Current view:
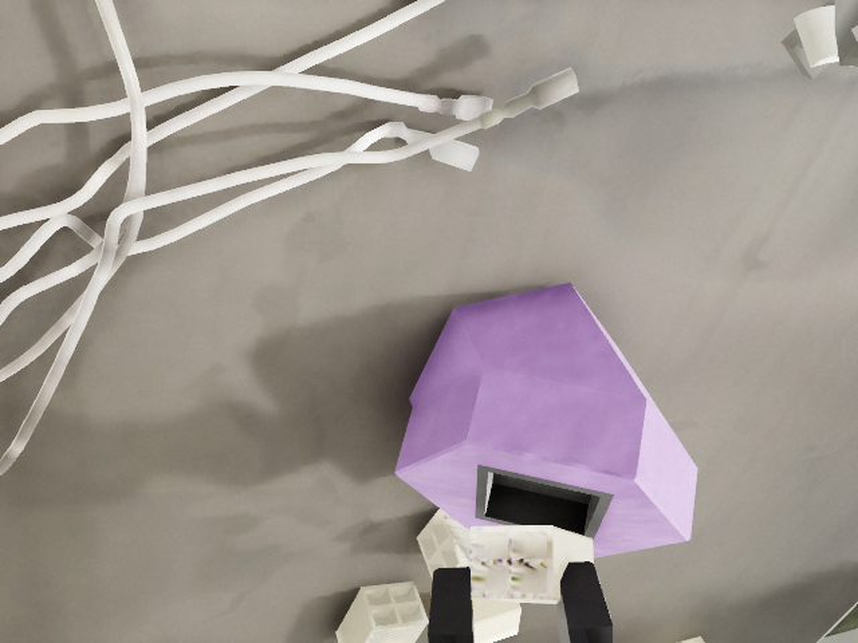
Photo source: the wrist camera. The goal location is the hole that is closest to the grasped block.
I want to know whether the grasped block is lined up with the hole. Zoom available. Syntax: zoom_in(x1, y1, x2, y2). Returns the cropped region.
zoom_in(430, 403, 670, 643)
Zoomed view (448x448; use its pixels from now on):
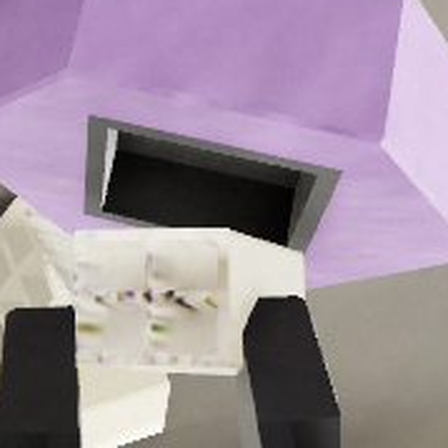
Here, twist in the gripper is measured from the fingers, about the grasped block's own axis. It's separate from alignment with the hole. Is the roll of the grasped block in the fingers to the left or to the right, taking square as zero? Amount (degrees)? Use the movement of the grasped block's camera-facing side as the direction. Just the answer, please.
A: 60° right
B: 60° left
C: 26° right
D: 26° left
D
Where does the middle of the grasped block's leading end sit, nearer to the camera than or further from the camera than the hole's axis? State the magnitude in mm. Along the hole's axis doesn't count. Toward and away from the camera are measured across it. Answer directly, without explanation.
0.5 mm nearer
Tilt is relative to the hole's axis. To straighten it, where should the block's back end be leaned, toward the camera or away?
It should be leaned toward the camera.
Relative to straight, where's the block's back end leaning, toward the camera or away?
It's leaning away from the camera.
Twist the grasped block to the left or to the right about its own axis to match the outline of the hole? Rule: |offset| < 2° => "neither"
Right
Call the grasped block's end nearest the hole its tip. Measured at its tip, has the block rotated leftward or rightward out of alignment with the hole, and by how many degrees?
Leftward, 11°
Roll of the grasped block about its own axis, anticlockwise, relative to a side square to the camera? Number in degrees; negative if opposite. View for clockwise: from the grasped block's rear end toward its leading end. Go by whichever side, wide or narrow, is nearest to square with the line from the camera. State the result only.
+22
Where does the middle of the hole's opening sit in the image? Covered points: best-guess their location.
[201, 194]
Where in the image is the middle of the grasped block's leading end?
[192, 241]
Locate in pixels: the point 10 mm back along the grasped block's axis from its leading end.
[192, 335]
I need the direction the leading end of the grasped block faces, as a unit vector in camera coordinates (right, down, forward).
[0.04, -0.95, 0.32]
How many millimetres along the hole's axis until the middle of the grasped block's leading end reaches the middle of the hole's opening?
5.6 mm
